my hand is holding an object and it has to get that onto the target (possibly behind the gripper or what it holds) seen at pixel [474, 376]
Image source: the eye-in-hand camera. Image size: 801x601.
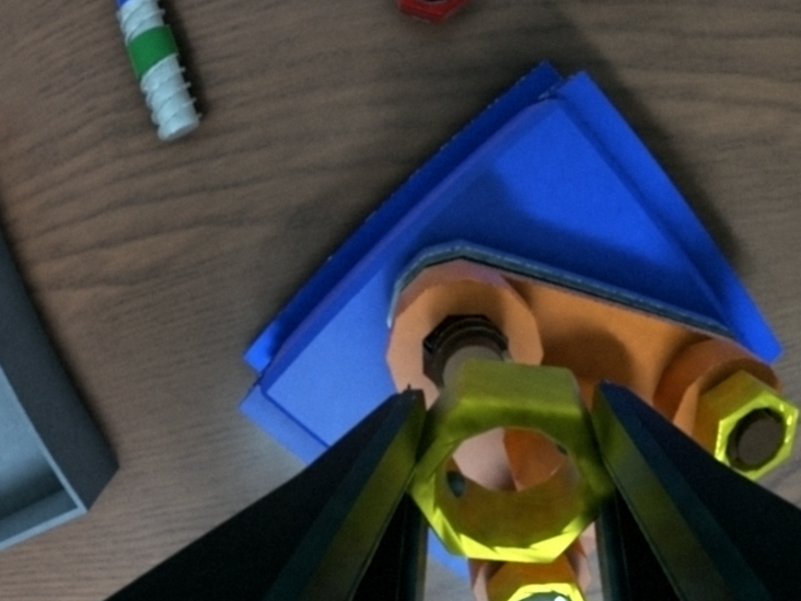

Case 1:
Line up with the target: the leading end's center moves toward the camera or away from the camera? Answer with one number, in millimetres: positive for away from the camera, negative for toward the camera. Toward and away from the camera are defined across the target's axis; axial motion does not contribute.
3
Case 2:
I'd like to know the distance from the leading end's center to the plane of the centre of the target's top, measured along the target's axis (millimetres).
39 mm
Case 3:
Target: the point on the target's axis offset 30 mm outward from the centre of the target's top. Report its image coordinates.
(490, 435)
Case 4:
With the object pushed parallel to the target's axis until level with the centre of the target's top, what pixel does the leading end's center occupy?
(483, 360)
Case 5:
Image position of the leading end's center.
(509, 439)
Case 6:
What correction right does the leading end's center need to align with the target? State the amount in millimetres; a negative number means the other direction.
-3
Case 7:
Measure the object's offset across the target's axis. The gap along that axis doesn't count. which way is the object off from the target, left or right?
right
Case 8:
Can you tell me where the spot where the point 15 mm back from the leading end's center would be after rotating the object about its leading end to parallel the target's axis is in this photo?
(524, 485)
